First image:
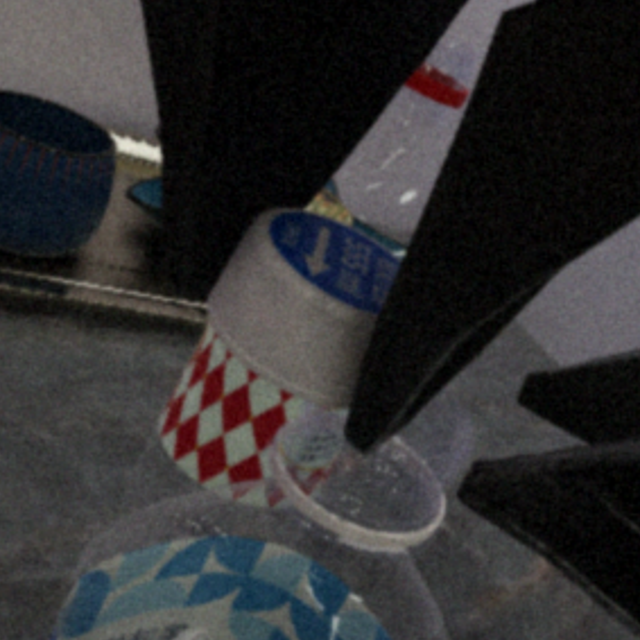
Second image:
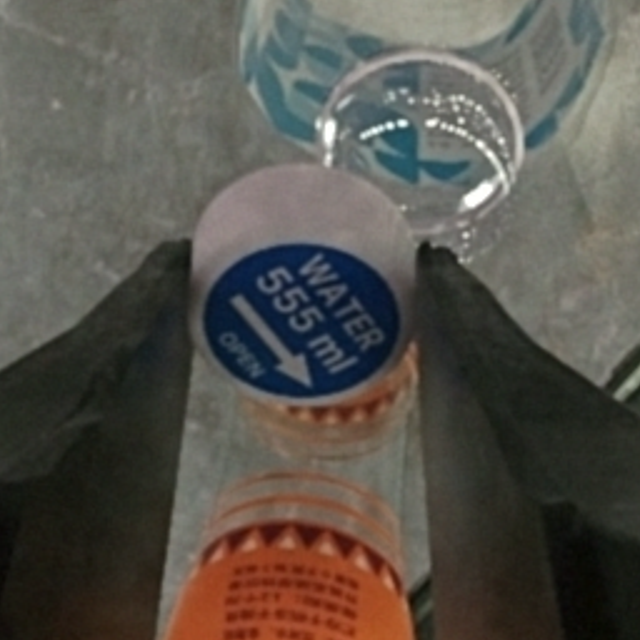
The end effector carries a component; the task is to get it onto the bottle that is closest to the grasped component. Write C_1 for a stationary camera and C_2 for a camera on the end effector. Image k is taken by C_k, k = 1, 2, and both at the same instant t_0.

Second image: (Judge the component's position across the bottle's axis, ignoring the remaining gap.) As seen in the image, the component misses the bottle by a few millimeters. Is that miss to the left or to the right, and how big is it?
To the left, 14.5 mm
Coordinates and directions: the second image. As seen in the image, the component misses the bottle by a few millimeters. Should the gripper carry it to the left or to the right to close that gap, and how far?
To the right, 14.5 mm
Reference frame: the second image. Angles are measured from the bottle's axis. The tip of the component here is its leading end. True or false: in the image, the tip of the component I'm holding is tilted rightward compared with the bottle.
False
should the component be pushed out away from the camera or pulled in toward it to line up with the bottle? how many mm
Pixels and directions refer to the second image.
pulled in toward the camera, 10.1 mm
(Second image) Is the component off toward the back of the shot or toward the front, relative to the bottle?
Toward the back
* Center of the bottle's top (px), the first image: (403, 397)
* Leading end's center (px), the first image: (303, 340)
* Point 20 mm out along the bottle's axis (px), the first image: (461, 290)
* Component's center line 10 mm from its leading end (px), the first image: (334, 288)
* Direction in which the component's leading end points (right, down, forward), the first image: [-0.53, 0.78, 0.34]
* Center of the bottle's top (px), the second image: (418, 197)
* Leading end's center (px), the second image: (303, 258)
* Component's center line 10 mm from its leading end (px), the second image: (302, 301)
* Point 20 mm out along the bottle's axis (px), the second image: (416, 283)
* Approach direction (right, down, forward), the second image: [0.09, -0.53, 0.84]
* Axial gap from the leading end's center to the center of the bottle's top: 0.23 cm
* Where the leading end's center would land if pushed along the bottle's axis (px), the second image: (305, 249)
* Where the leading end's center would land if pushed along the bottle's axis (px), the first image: (297, 353)
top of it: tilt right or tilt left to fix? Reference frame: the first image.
left
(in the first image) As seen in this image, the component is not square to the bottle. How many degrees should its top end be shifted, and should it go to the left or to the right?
4 degrees, to the left
